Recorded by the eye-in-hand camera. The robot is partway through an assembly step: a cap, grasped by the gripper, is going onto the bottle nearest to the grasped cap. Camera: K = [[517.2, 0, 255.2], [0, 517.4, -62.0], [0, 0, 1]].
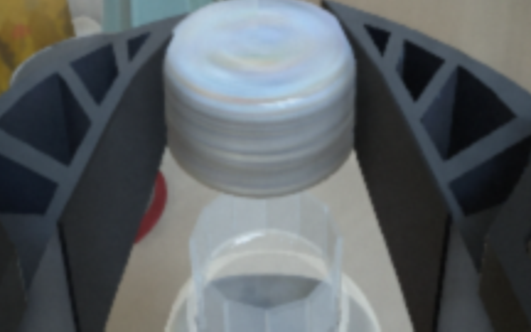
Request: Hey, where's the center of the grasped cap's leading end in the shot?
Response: [261, 120]
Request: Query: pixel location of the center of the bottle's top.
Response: [265, 238]
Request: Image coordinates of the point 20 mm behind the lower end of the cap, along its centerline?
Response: [259, 42]
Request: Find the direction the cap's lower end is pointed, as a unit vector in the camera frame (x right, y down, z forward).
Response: [0.02, 0.92, 0.39]
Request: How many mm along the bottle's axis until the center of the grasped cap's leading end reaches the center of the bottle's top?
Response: 30.7 mm
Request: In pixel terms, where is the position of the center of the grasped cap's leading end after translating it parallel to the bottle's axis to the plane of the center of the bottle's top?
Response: [265, 228]
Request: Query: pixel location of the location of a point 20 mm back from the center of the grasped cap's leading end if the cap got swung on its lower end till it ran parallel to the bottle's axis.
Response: [257, 38]
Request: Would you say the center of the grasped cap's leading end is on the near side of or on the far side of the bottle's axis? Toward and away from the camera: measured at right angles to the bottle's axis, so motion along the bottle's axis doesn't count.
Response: far side
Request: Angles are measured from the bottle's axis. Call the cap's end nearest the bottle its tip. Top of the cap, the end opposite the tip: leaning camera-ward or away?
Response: Camera-ward
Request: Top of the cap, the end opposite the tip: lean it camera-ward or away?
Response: Away
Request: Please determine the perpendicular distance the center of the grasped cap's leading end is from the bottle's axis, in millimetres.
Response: 2.7 mm
